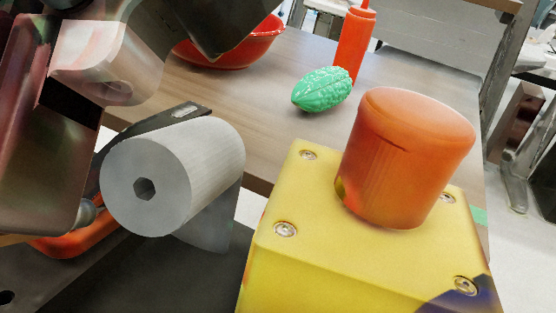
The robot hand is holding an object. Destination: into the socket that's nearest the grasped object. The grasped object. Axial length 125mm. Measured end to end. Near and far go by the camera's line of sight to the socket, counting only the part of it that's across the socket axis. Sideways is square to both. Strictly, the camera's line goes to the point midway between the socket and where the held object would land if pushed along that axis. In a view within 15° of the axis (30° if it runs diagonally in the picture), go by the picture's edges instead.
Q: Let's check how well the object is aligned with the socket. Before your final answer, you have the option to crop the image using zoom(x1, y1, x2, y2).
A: zoom(30, 100, 190, 260)
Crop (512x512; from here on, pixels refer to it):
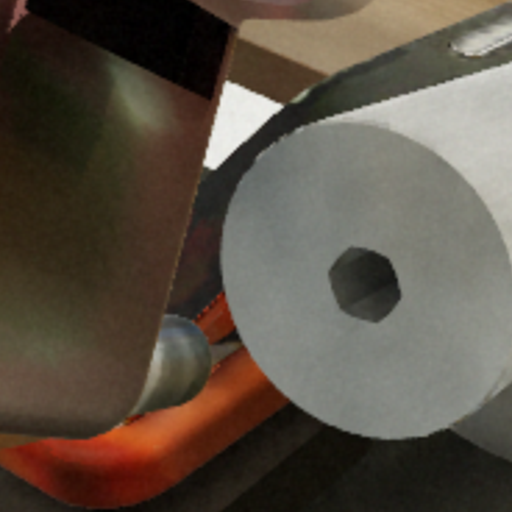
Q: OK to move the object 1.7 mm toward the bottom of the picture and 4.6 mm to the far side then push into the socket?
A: No. Swing the object's back end 12° toward the bottom of the picture and 7° to the far side, pivoting on its leading end. Then make that move, and push it straight in.
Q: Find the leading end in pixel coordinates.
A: [178, 359]
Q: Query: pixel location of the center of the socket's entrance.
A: [364, 284]
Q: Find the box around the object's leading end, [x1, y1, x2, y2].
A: [138, 313, 218, 405]
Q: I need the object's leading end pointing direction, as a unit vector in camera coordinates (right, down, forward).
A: [0.22, 0.02, 0.98]
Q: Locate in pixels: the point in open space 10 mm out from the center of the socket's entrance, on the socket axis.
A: [303, 317]
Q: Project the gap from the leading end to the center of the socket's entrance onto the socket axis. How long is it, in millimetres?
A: 30.0 mm
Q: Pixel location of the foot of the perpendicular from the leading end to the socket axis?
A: [146, 401]
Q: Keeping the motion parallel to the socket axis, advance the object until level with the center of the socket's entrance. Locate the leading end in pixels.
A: [392, 250]
